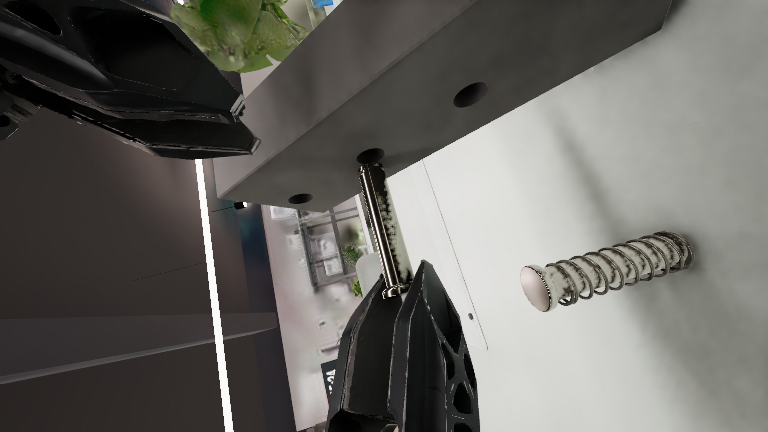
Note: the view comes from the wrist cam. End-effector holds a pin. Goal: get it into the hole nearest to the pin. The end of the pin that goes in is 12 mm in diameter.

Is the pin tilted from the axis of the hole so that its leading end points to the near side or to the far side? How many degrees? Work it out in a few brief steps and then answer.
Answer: If it were straight, the pin would be seen about 64° from end-on
It's seen about 63° from end-on
Its tail end leans 64 - 63 = 1° to the near side, so its leading end points to the far side
=> far side, 1°
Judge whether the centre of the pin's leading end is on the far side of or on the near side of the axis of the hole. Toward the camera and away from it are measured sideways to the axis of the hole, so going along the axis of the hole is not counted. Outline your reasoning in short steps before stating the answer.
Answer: Leading end at (370, 168), hole at (370, 156)
Gap along the axis ≈ 1.5 mm
Pushed straight in, it lands at (369, 165)
Its miss has a component of 8.3 px to the far side
Scale that way ≈ 1.02 px/mm
Offset = 8.3 / 1.02 = 8.1 mm
=> far side
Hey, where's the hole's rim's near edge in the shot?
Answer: (368, 149)
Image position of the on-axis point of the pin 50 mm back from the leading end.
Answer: (398, 274)
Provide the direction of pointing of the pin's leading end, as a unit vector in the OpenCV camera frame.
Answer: [-0.25, -0.92, 0.30]
